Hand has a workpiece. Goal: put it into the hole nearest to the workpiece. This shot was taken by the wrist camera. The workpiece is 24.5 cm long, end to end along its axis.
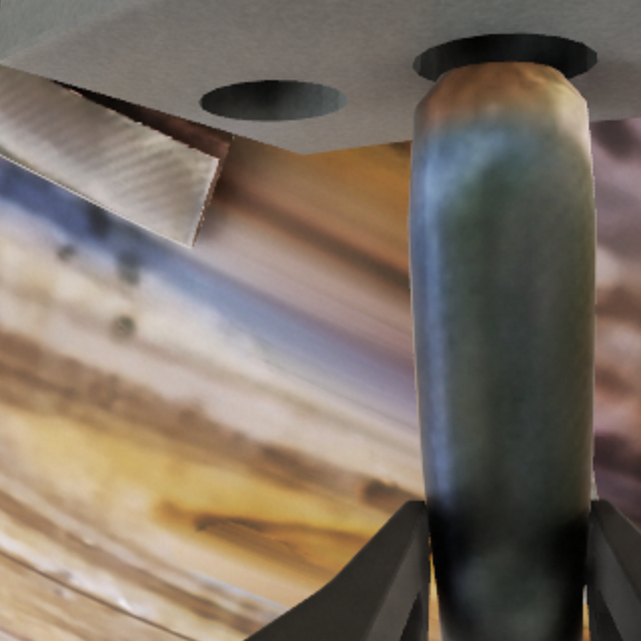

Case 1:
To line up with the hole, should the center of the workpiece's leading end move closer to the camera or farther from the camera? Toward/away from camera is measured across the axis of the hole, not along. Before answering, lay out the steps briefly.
Leading end at (499, 76), hole at (504, 63)
Gap along the axis ≈ 1.0 mm
Pushed straight in, it lands at (499, 70)
Its miss has a component of 6.9 px farther from the camera
Scale that way ≈ 2.17 px/mm
Offset = 6.9 / 2.17 = 3.2 mm
Answer: closer

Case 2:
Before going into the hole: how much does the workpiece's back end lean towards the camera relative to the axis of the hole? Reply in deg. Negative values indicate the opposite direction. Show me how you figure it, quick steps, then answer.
If it were straight, the workpiece would be seen about 71° from end-on
It's seen about 74° from end-on
Its back end leans 74 - 71 = 3° farther from the camera, so its leading end points closer to the camera
Answer: -3

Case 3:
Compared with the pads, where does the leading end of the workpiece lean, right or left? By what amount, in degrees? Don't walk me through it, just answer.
left, 1°

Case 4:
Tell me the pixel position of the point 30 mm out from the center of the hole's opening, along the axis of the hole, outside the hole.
(505, 263)

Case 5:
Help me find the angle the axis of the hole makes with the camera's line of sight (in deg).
70°

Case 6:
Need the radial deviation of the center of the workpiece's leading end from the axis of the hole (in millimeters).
3.3 mm
